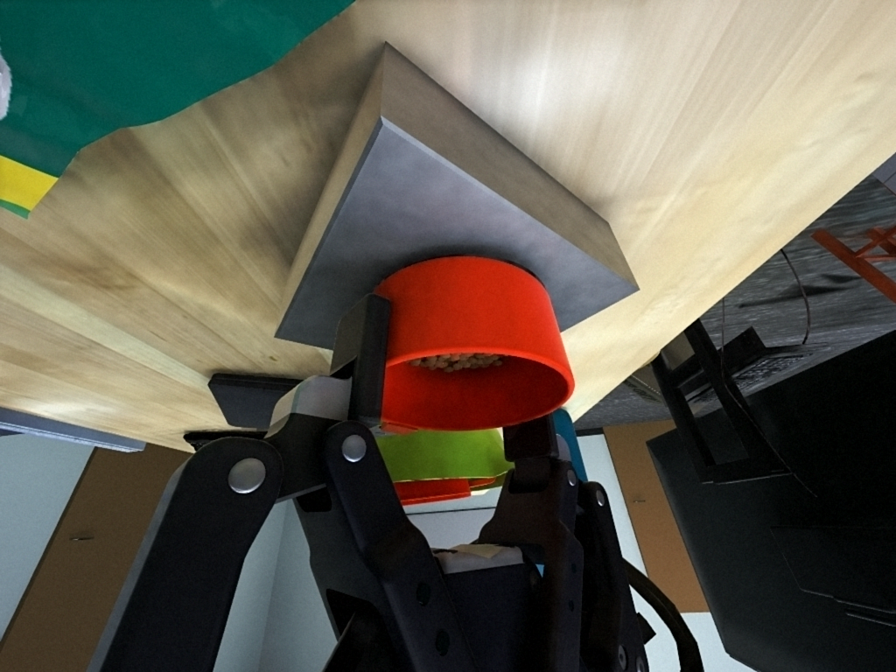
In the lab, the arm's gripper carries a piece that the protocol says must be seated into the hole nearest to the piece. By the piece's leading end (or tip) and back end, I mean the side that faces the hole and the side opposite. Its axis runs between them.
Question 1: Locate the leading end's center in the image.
(457, 321)
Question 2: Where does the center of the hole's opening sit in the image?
(456, 319)
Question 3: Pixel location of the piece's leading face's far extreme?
(461, 362)
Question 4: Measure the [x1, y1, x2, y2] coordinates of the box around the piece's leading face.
[365, 254, 550, 362]
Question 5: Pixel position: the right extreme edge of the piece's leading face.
(549, 316)
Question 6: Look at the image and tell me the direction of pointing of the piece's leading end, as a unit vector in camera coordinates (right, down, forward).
[-0.02, -0.85, 0.53]
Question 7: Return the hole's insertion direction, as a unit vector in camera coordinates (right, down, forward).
[-0.07, -0.86, 0.50]
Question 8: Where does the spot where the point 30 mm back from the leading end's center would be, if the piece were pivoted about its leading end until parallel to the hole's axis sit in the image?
(465, 393)
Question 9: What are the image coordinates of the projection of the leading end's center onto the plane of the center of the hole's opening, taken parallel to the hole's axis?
(456, 306)
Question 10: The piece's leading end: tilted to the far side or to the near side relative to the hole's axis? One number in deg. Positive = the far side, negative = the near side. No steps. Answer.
+2
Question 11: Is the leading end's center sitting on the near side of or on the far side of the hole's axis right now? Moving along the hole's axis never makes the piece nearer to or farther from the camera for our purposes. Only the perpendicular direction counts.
near side
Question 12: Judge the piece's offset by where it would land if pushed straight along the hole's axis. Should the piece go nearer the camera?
No
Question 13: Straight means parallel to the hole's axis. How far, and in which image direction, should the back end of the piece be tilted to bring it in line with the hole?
3° to the right
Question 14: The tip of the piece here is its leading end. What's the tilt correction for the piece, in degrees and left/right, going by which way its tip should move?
3° left
